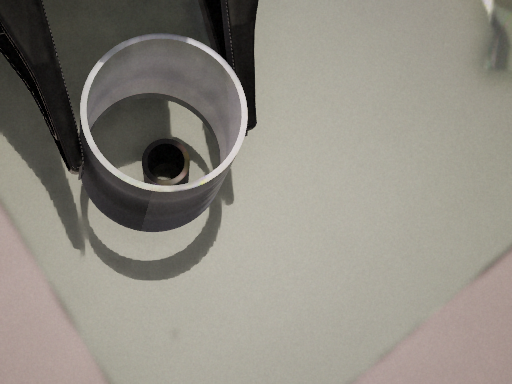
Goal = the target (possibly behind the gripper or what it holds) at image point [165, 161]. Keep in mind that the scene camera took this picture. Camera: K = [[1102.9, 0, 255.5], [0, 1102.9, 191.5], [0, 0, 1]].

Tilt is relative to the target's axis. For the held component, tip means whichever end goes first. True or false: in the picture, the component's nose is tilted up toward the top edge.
False

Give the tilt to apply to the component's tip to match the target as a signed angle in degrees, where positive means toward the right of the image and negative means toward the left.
+5.1°

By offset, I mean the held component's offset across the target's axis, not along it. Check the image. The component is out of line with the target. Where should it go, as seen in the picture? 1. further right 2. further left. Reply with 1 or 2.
1

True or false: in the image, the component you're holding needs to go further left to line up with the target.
False

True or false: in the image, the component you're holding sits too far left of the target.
True

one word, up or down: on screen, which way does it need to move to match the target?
up

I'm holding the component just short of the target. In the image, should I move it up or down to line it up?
up

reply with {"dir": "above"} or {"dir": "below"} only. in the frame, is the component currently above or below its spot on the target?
{"dir": "below"}
